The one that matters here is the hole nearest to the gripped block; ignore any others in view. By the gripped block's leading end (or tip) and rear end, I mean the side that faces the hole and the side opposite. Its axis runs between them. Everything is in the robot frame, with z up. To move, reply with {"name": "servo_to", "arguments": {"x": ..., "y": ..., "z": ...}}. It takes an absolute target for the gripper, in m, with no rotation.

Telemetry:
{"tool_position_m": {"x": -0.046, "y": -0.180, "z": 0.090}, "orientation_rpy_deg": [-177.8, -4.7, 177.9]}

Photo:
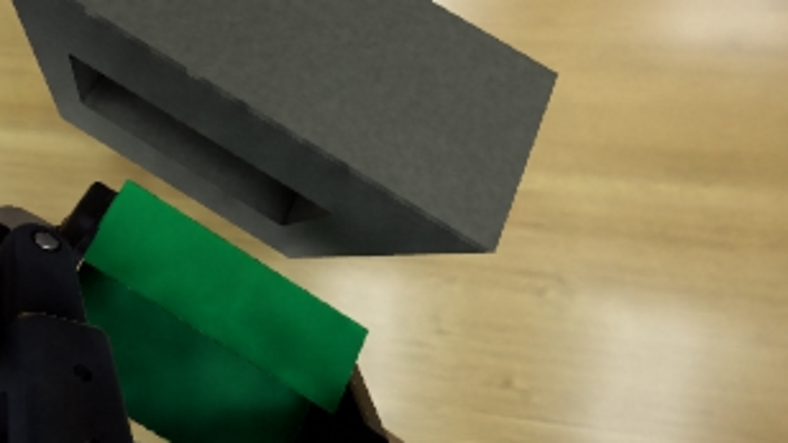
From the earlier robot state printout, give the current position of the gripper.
{"x": -0.046, "y": -0.180, "z": 0.090}
